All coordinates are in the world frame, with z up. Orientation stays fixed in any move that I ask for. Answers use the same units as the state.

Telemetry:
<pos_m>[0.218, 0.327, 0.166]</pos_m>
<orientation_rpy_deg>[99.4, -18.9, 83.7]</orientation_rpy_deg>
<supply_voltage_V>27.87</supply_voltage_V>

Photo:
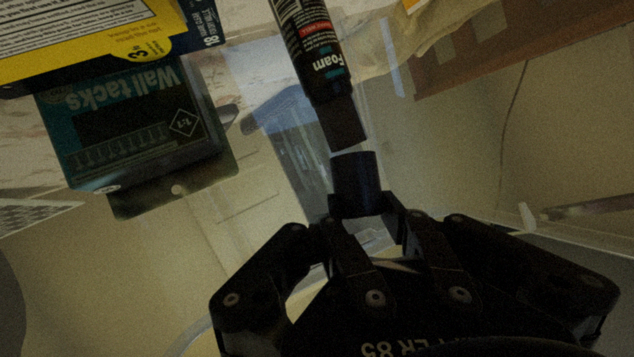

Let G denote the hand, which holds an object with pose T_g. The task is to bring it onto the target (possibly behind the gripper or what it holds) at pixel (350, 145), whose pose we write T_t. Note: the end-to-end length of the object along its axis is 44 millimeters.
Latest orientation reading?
[99.4, -18.9, 83.7]
